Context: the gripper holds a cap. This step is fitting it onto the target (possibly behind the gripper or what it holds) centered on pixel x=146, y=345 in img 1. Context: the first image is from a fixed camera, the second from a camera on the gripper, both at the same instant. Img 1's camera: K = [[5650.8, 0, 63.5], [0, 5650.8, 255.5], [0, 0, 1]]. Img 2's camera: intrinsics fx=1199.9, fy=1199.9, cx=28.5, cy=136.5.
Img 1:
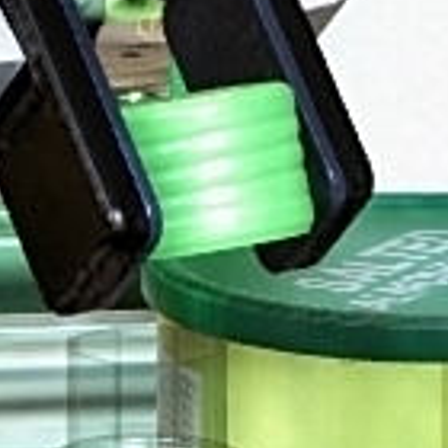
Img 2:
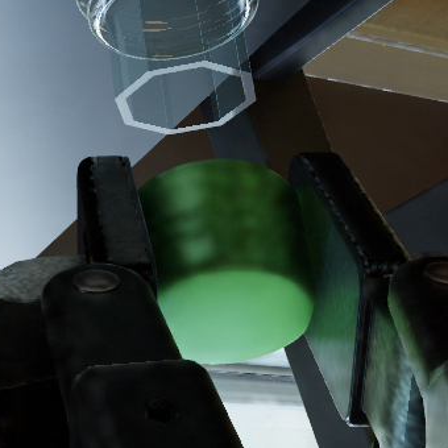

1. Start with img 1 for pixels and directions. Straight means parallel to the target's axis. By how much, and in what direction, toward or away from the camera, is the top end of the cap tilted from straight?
10° away from the camera
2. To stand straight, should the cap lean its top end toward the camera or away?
toward
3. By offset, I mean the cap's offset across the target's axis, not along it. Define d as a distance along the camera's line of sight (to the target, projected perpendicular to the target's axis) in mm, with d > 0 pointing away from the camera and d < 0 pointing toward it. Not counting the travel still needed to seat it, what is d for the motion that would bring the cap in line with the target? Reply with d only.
6.7
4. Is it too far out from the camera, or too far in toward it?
Too far in toward the camera, 6.7 mm.
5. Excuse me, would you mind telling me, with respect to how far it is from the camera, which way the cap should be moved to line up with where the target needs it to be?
Farther from the camera
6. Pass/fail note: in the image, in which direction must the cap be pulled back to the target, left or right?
Left
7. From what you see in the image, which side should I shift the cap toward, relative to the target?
The left
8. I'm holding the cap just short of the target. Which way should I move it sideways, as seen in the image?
Left.
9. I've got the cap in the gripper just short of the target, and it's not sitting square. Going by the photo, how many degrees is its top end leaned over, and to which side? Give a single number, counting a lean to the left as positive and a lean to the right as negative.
9°
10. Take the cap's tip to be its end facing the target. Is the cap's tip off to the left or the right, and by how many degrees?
The right, 9°
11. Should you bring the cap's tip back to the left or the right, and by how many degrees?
The left, 9°
